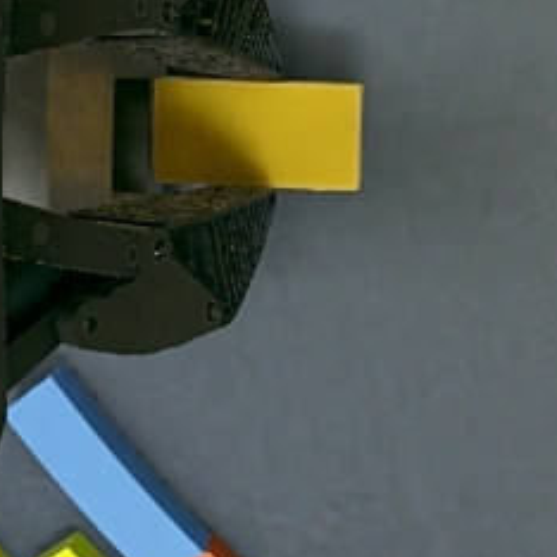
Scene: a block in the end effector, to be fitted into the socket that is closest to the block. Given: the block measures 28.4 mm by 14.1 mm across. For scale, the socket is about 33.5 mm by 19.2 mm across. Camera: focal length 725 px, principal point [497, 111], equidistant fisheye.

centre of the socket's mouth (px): [131, 137]
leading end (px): [160, 128]
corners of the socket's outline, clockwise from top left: [115, 74], [150, 78], [147, 194], [111, 200]
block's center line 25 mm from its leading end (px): [245, 131]
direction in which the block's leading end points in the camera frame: [-0.99, -0.04, -0.14]
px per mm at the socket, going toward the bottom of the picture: 3.6
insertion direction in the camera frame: [-1.00, -0.04, 0.05]
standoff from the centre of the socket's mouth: 6.2 mm
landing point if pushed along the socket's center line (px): [142, 127]
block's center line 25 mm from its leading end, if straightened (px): [239, 132]

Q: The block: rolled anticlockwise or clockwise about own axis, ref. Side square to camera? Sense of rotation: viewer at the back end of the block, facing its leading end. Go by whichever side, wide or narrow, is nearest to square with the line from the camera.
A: anticlockwise

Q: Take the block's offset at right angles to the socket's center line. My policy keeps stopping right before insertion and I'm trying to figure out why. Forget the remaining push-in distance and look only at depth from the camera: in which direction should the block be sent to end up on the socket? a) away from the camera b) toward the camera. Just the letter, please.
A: b

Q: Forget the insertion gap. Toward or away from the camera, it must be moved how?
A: Toward the camera

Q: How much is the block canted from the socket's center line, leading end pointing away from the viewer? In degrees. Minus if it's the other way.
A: -11

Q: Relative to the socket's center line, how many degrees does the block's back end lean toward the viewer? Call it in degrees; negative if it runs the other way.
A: -11

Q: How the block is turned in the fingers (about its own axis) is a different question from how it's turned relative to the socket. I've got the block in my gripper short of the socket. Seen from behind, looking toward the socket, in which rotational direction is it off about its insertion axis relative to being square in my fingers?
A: Counter-clockwise

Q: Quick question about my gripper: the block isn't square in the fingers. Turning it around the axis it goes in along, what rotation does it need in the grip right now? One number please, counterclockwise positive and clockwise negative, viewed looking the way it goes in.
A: -5°

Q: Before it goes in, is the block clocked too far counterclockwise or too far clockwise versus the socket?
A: counterclockwise

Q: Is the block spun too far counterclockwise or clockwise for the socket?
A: Counterclockwise

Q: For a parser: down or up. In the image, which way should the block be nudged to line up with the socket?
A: down

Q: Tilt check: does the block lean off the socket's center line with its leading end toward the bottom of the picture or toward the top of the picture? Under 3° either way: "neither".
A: neither
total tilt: 11°
